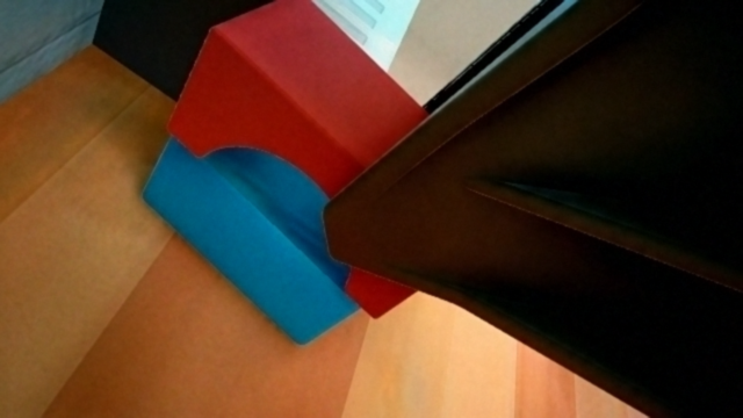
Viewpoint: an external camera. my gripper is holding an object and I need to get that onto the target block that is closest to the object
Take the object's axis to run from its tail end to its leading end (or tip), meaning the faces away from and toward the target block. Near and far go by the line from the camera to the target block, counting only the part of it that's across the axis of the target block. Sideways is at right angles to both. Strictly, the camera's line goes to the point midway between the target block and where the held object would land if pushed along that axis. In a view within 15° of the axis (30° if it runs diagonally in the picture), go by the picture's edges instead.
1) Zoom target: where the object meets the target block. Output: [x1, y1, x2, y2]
[70, 0, 460, 390]
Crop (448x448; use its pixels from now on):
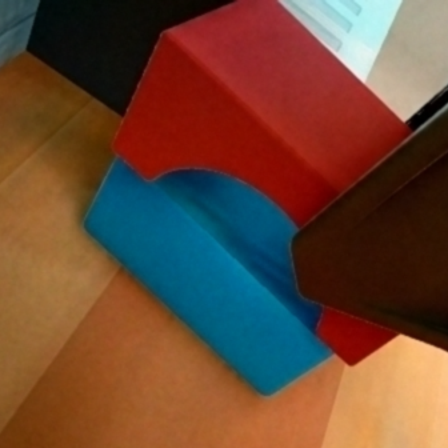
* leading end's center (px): (273, 220)
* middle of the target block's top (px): (270, 215)
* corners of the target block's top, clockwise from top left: (119, 147), (212, 95), (391, 270), (336, 354)
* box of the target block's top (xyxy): [119, 95, 391, 354]
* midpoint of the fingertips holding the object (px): (334, 220)
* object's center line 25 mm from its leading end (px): (339, 145)
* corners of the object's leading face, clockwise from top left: (107, 148), (206, 91), (404, 278), (350, 370)
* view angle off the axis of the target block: 46 deg
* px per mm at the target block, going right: 4.8
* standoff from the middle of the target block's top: 2.2 mm
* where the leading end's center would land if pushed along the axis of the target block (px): (267, 226)
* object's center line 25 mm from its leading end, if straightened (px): (342, 146)
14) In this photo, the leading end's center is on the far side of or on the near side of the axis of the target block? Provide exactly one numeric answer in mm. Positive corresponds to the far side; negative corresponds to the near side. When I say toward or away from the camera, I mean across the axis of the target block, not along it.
-2.8
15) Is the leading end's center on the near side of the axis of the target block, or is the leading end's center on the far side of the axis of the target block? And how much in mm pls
near side, 2.8 mm
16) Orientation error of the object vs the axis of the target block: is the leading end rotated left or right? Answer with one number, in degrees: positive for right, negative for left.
1
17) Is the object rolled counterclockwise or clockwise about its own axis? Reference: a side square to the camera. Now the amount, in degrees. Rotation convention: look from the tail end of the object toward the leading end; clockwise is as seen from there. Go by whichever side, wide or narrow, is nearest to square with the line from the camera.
clockwise, 3 deg
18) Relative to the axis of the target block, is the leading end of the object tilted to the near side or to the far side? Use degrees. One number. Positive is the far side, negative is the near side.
1
